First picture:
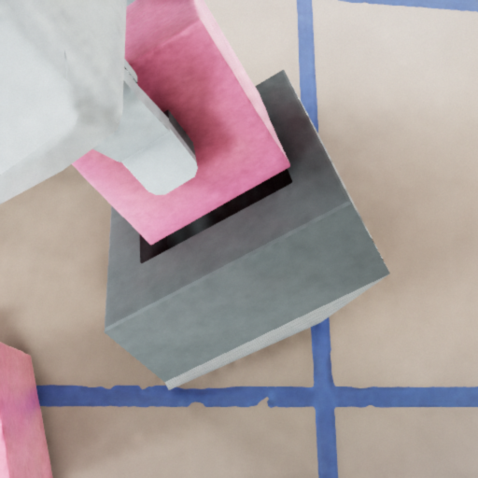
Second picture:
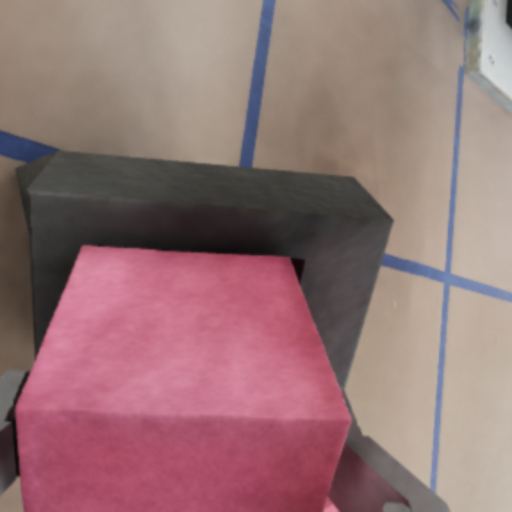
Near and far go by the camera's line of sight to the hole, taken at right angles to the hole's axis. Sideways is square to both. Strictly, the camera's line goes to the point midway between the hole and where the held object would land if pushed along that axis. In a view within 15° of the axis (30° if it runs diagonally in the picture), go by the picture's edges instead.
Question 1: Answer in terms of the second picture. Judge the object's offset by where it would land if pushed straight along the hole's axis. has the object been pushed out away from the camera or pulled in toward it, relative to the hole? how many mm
pulled in toward the camera, 3.8 mm
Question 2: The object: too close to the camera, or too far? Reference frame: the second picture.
Too close
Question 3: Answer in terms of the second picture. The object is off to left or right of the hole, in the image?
Left
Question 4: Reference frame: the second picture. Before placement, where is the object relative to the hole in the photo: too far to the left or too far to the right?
It's too far to the left.
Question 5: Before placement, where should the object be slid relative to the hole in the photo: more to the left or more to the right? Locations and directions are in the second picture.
It should be slid more to the right.
